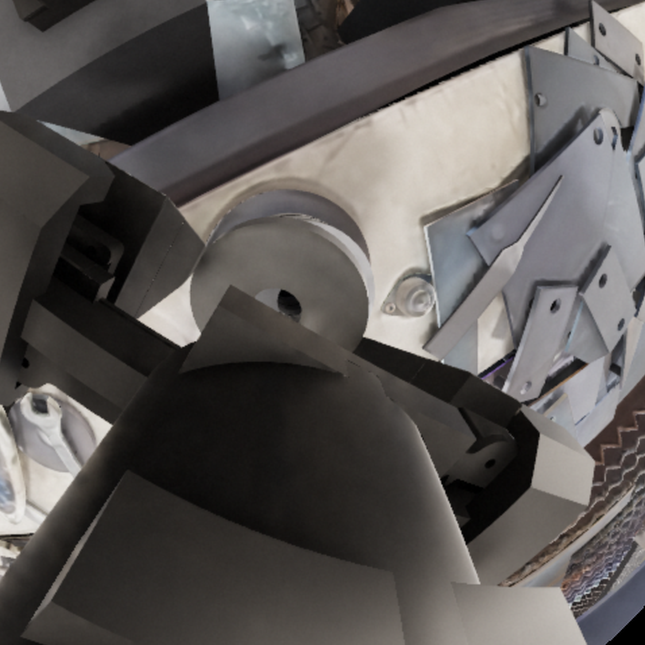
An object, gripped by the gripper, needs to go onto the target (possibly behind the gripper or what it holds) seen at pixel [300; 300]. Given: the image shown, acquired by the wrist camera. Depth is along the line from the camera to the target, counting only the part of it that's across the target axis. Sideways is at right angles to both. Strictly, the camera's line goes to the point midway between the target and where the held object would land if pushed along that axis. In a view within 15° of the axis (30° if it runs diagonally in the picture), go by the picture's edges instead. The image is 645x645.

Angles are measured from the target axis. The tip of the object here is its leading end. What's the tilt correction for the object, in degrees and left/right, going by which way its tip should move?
20° left
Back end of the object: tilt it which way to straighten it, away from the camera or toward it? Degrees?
Toward the camera, 3°
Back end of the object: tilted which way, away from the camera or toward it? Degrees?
Away from the camera, 3°
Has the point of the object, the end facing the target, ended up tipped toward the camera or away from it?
Toward the camera
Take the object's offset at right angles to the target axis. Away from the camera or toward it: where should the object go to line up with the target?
Away from it
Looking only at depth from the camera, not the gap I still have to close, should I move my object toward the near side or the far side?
Toward the far side.
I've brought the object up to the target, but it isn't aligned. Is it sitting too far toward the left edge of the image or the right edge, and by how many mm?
The left edge, 8.3 mm
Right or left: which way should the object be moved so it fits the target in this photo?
right
